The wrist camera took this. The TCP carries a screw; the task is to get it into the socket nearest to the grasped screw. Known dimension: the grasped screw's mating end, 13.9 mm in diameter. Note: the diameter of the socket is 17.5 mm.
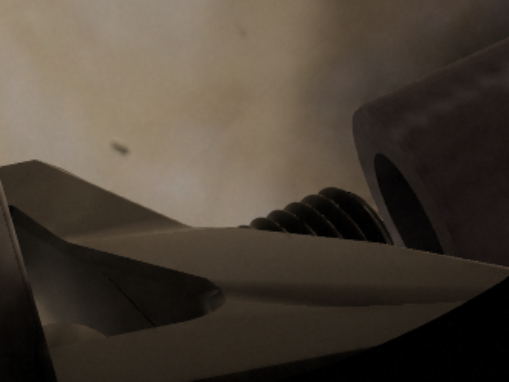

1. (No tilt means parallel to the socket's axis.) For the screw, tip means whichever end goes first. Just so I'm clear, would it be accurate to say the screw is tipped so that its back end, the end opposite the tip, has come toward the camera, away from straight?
Yes
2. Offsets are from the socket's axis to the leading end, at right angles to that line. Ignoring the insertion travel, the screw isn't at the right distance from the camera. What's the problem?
It's too close to the camera.
